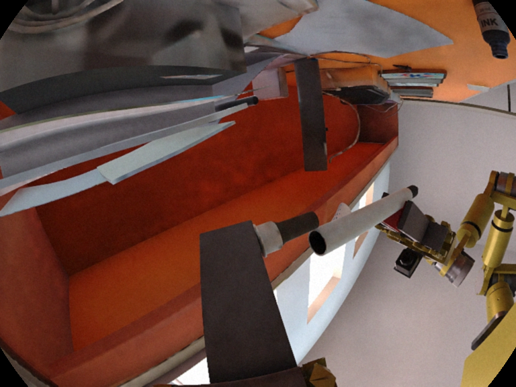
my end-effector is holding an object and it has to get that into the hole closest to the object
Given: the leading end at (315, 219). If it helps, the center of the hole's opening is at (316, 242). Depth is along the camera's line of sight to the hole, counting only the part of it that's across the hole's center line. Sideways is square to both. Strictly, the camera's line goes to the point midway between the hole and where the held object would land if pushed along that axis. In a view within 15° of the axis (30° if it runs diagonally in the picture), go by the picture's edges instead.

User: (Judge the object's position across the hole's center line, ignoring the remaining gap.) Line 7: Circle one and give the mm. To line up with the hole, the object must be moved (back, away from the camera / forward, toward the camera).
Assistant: Back, away from the camera, 13 mm
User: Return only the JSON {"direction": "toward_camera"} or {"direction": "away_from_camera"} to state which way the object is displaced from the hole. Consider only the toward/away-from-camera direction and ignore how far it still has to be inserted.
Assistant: {"direction": "toward_camera"}
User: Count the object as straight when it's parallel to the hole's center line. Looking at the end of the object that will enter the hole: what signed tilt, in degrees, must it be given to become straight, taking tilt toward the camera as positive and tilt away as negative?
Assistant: -13°
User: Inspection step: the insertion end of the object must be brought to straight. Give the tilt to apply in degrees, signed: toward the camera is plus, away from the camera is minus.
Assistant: -13°
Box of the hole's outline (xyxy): [308, 230, 325, 254]
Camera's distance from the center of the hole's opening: 10.8 cm
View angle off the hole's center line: 56°
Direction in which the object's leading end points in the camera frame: [0.93, -0.31, 0.19]
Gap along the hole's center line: 5 mm
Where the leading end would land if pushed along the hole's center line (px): (322, 216)
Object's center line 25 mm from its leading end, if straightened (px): (266, 237)
